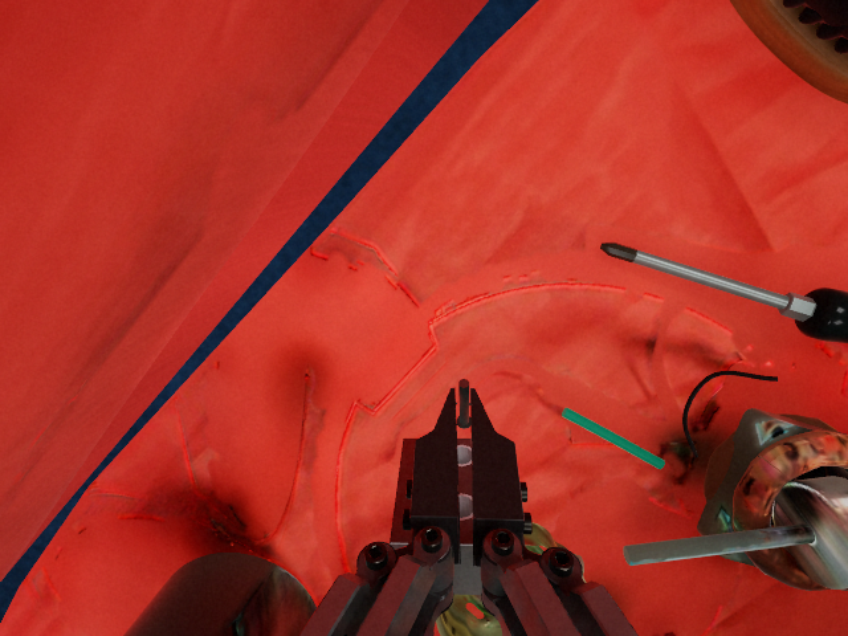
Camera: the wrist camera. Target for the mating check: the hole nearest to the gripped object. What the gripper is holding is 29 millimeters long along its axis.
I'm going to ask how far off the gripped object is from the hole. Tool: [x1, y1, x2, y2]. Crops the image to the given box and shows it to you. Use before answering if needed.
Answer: [390, 350, 540, 500]
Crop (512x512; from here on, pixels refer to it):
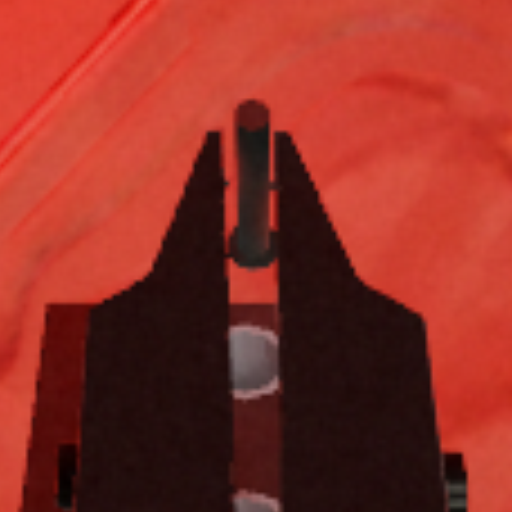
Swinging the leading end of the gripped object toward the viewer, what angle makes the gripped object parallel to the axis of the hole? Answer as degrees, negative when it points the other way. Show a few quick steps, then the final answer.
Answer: If it were straight, the gripped object would be seen about 44° from end-on
It's seen about 30° from end-on
Its back end leans 44 - 30 = 14° toward the viewer, so its leading end points away from the viewer
Answer: 14
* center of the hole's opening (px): (243, 361)
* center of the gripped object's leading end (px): (253, 253)
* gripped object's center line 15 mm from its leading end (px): (252, 185)
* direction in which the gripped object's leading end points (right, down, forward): [0.07, 0.67, 0.74]
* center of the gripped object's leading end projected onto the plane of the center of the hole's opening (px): (256, 362)
